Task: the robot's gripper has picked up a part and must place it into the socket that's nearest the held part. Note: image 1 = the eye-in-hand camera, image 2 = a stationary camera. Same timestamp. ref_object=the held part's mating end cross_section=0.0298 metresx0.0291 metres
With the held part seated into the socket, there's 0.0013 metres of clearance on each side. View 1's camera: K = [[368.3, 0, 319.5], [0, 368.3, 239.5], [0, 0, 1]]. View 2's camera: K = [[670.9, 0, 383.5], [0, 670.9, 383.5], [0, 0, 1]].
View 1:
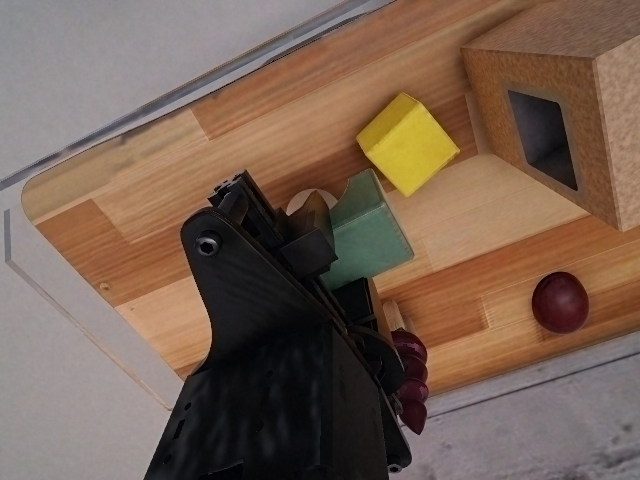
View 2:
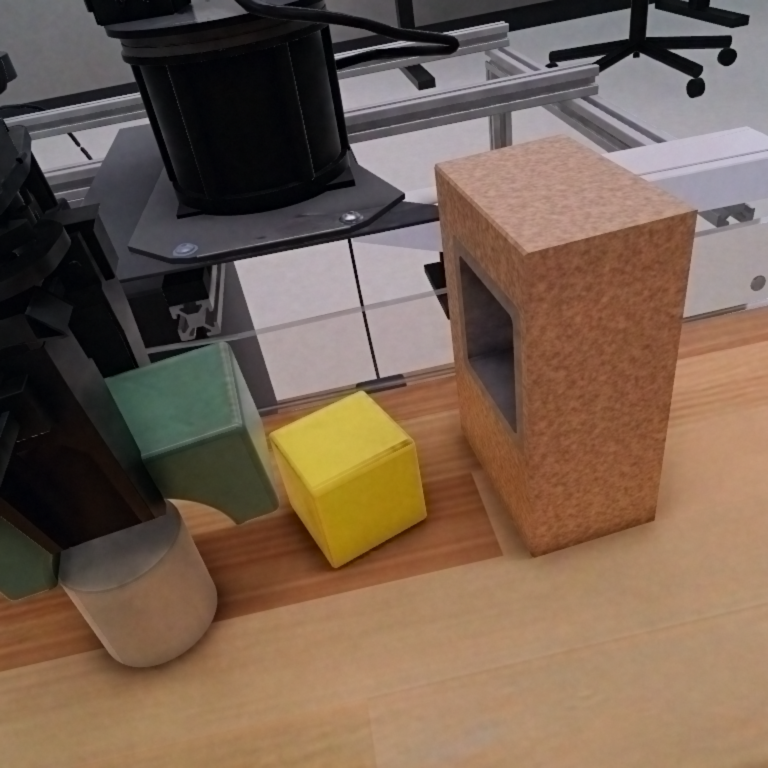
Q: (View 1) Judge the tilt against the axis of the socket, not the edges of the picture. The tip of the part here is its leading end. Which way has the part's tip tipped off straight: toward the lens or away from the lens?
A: Toward the lens, by 3°.

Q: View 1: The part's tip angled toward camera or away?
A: toward

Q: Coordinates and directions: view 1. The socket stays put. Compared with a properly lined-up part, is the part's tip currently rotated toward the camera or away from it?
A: The tip is rotated 3° toward the camera.

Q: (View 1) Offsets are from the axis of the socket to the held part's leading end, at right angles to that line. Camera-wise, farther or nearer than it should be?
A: Farther

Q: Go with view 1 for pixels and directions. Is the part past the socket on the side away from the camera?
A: Yes
